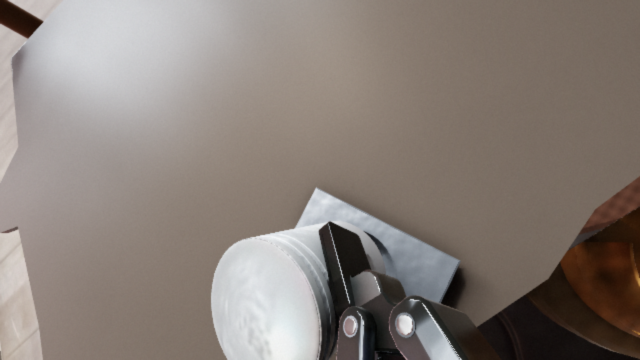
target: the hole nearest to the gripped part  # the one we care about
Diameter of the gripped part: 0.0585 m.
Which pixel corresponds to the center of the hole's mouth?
[349, 273]
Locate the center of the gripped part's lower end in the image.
[339, 269]
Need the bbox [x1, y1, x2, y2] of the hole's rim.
[308, 228, 395, 321]
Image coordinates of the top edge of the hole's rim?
[348, 228]
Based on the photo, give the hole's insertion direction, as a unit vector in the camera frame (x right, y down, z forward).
[0.31, 0.22, 0.93]
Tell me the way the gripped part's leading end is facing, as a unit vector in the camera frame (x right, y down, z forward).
[0.54, 0.03, 0.84]
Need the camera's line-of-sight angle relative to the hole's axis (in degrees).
13.4
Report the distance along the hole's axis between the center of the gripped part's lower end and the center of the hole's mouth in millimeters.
Unclear from nearly end-on: probably 12 to 32 mm. A side view would settle it.
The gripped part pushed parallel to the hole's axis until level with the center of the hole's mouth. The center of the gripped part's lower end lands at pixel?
[347, 266]
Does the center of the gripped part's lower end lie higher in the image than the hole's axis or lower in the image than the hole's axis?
Higher
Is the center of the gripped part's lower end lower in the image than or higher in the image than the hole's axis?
Higher
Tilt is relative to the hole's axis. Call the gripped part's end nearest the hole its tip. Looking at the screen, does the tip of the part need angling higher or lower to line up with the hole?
Lower
